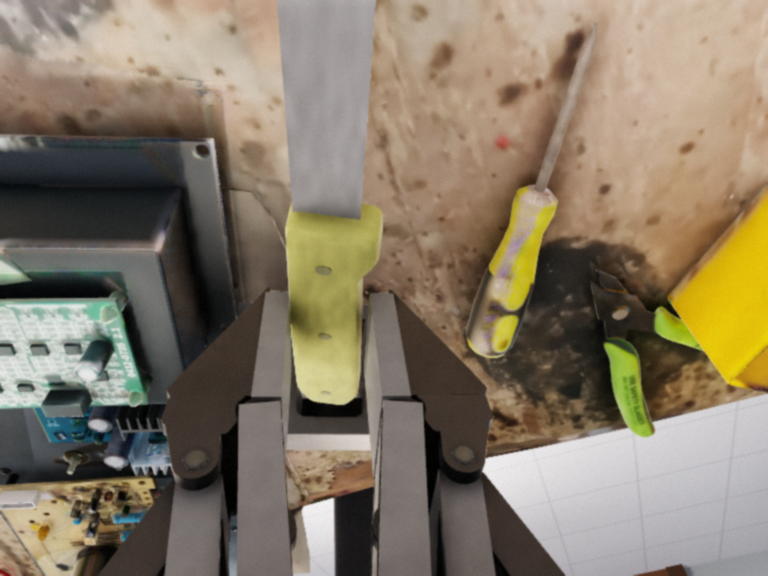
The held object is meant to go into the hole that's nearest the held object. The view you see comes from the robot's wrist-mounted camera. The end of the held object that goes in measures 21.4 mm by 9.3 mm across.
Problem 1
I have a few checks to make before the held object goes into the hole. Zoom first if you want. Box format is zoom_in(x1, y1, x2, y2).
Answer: zoom_in(230, 280, 380, 430)
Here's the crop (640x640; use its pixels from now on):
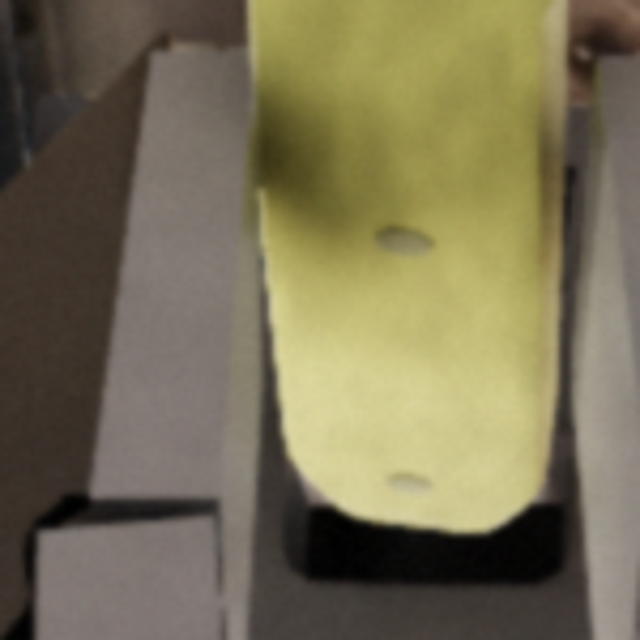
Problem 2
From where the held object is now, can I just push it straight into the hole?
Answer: Not yet. Swing the held object's rear end 7° down in the image, pivoting on its leading end. Roll it 7° counterclockwise, as seen from its rear end. Then guide it straight in.
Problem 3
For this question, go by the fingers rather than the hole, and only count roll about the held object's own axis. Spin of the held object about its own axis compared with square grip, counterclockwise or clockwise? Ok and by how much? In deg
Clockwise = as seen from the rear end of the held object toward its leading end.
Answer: Clockwise, 9°
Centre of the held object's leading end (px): (424, 484)
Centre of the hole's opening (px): (429, 508)
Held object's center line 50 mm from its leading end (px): (421, 237)
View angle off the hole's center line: 12°
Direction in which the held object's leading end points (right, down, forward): [-0.08, 0.50, 0.86]
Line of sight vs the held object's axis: 20°
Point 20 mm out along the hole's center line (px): (424, 458)
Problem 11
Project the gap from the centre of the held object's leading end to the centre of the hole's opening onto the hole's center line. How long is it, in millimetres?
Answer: Can't tell exactly from nearly end-on: roughly 0 to 16 mm. A side view would settle it.
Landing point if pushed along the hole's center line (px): (426, 510)
